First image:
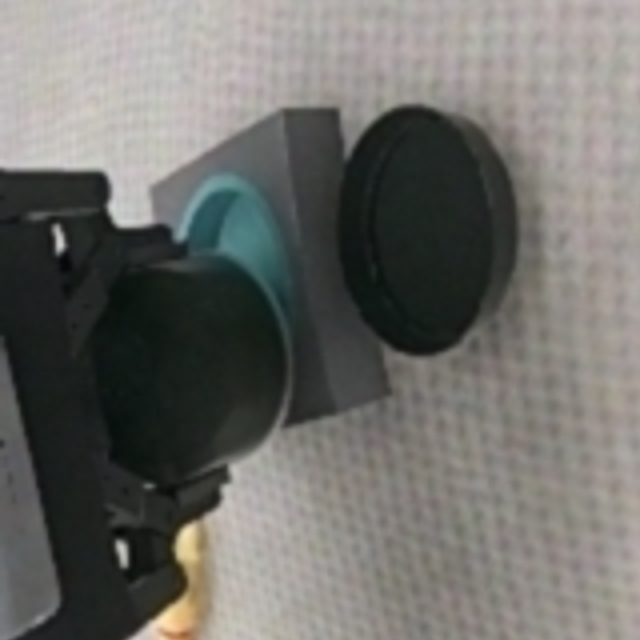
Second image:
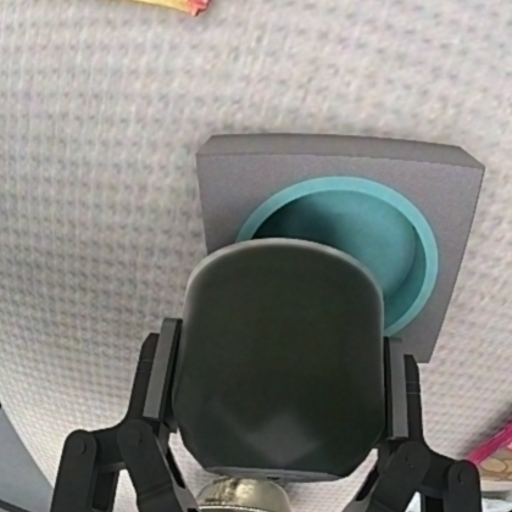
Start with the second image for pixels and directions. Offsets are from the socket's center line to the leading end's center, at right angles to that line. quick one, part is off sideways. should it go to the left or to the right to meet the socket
to the right
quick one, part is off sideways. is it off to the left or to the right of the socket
to the left
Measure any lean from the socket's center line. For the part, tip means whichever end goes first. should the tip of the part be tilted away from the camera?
yes
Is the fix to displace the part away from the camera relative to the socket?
No
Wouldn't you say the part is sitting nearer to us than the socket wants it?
No
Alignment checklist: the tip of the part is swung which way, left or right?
right
